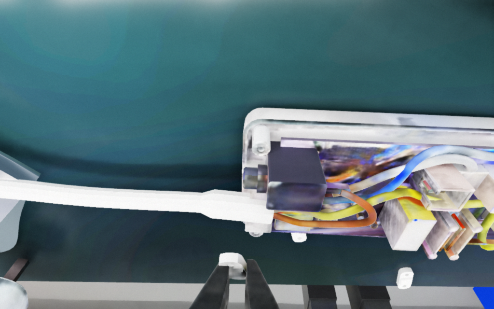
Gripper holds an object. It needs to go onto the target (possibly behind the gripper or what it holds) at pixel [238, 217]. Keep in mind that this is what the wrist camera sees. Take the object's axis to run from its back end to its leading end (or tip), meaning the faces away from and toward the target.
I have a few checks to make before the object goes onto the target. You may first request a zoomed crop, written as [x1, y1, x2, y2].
[160, 179, 290, 309]
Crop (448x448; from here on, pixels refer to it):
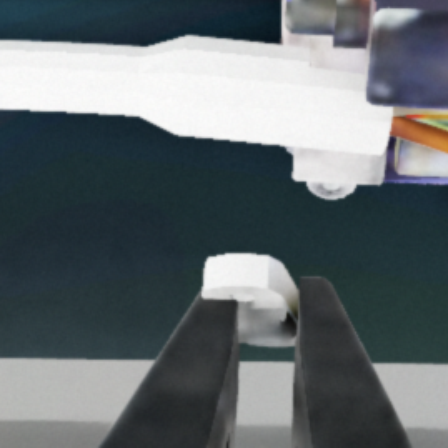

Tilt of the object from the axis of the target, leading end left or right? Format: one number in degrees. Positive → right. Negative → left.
-1

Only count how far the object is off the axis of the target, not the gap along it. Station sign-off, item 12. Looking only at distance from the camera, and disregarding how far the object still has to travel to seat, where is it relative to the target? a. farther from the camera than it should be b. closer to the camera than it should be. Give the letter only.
a

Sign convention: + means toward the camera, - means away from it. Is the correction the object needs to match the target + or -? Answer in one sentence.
The correction is +.

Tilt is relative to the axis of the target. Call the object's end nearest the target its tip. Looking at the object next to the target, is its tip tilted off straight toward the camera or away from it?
Its tip is tilted off toward the camera.

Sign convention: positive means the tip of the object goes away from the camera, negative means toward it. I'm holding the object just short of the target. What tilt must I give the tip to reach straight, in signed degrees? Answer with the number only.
14

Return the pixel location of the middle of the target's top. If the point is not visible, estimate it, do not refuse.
(271, 131)

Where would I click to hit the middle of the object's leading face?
(260, 288)

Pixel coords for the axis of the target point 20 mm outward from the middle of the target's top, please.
(258, 289)

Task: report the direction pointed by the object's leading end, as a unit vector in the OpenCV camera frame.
[0.03, -0.78, 0.62]

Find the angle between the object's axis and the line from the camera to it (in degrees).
73°

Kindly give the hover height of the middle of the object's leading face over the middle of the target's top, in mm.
17.6 mm

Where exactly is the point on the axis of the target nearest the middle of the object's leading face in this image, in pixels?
(260, 267)

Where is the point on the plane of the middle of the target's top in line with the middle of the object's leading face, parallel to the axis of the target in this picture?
(270, 153)

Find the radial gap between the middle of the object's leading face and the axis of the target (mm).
3.8 mm
